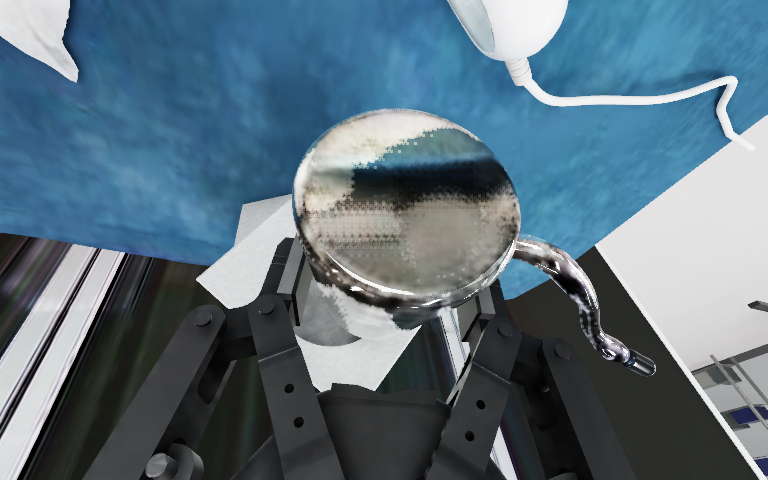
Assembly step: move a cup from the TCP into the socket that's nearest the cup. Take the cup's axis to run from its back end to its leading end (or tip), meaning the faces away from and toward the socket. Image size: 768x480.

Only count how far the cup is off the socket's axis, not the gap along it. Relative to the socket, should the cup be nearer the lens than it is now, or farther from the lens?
Farther

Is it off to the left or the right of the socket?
right
